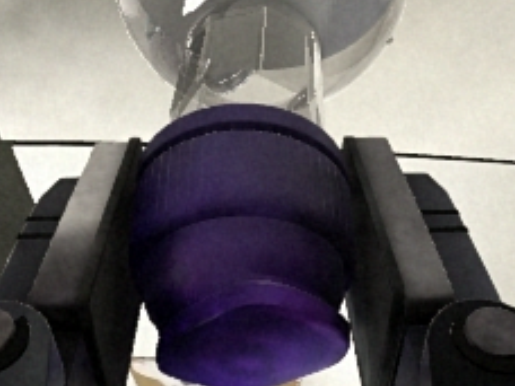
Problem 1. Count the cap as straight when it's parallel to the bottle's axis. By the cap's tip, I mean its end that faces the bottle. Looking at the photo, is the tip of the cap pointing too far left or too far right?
It's pointing too far left.
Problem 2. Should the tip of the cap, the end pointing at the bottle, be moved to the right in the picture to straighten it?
Yes
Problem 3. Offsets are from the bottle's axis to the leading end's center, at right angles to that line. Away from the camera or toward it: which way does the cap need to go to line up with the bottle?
away
